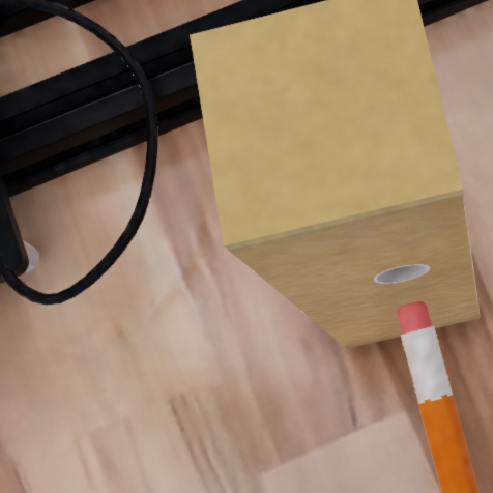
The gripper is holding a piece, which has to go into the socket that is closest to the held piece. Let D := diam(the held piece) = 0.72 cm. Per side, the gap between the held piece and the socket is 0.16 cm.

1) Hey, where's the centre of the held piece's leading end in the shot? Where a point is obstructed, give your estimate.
[410, 303]
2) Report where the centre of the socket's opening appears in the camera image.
[401, 274]
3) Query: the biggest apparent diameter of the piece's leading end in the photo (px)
31 px
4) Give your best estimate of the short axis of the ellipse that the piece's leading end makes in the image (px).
1 px
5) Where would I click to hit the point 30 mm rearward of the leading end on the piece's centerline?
[449, 450]
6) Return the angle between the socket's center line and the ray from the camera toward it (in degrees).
75 degrees
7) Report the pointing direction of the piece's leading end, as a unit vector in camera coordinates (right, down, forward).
[-0.26, -0.96, 0.07]
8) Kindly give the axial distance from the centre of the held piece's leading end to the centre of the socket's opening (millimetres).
6.5 mm
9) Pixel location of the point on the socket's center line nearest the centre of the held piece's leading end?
[408, 304]
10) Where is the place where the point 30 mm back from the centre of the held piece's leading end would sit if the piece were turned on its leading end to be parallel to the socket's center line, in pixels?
[442, 453]
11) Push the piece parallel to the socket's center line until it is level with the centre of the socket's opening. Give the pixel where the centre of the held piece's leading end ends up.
[403, 273]
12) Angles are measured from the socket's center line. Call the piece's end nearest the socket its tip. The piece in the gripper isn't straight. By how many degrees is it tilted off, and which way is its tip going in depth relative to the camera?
10°, tip toward the camera
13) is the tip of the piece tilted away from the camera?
no
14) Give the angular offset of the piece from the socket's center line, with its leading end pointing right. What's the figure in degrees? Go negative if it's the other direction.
-3
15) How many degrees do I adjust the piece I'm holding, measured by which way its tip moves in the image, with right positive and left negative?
3°
